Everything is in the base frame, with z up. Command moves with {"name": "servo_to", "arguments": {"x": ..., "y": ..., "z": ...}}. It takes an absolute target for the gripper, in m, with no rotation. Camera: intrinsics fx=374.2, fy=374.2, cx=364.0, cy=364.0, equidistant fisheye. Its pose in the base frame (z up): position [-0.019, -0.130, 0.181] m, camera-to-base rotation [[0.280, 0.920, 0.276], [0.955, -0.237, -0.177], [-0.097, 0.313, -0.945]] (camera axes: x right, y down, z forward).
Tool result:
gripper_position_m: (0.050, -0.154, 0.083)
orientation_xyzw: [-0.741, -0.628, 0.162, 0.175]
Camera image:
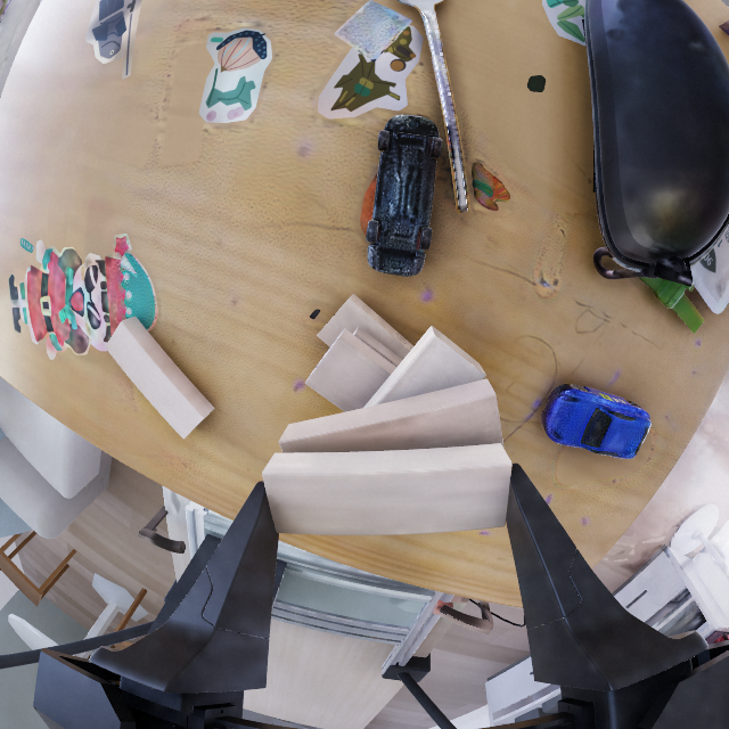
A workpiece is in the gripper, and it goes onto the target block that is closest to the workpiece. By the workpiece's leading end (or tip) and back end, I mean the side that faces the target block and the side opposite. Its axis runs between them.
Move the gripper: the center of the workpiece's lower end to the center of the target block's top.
{"name": "servo_to", "arguments": {"x": 0.042, "y": -0.151, "z": 0.078}}
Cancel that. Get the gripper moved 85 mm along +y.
{"name": "servo_to", "arguments": {"x": 0.050, "y": -0.069, "z": 0.083}}
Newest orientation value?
[-0.741, -0.628, 0.162, 0.175]
